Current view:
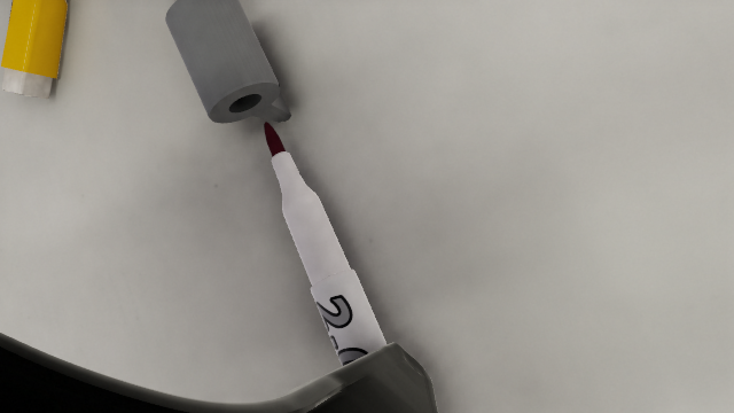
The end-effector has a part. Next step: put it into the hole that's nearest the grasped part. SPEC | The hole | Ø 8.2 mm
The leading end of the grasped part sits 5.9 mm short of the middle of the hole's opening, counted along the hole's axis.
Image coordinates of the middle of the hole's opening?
(245, 103)
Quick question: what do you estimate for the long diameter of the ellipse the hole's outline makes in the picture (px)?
35
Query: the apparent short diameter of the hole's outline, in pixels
14
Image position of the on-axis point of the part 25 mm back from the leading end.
(306, 217)
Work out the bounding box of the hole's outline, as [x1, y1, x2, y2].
[228, 94, 261, 112]
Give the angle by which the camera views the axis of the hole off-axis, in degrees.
68
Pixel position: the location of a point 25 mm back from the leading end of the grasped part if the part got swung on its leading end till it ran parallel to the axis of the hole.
(310, 217)
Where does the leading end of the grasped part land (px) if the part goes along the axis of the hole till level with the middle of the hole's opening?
(255, 100)
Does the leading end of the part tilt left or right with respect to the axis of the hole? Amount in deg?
2° right
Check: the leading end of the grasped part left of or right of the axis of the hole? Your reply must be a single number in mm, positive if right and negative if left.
2
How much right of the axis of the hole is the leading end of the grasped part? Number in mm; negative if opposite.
2
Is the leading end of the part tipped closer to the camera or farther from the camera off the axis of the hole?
farther
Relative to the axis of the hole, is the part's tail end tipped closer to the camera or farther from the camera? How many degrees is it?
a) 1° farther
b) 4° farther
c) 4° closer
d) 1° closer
c
